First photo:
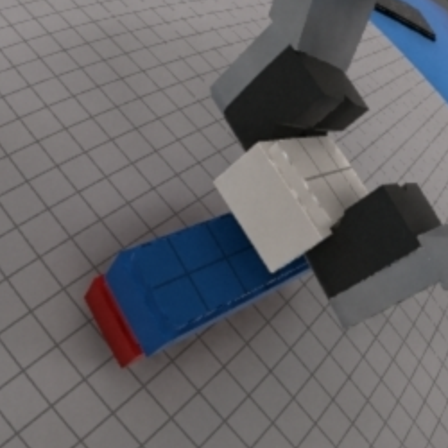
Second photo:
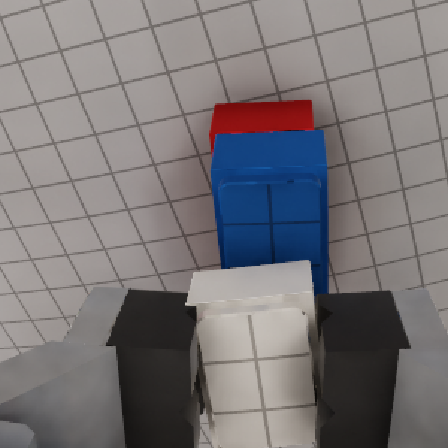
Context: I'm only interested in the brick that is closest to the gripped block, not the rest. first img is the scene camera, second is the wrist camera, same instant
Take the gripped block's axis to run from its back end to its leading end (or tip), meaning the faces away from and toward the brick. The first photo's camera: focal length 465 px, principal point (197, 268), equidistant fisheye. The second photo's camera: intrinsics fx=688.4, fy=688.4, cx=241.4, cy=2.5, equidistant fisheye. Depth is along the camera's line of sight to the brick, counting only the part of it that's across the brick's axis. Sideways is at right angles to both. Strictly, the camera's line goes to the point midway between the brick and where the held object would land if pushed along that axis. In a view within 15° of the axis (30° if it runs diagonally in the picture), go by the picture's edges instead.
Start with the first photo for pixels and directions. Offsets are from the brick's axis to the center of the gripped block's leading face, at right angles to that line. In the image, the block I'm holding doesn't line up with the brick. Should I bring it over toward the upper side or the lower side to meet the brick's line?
lower
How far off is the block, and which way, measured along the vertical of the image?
1.7 mm toward the top
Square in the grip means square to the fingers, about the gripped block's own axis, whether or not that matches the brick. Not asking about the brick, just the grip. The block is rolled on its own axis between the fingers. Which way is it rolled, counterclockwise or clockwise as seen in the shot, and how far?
Counterclockwise, 7.5°
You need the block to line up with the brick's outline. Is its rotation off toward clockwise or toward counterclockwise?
It's off toward counterclockwise.
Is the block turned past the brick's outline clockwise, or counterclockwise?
counterclockwise
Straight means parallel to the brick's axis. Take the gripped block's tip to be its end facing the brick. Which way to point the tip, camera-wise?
Away from the camera.
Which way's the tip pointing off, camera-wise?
Toward the camera.
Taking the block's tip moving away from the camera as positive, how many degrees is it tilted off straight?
-15.5°
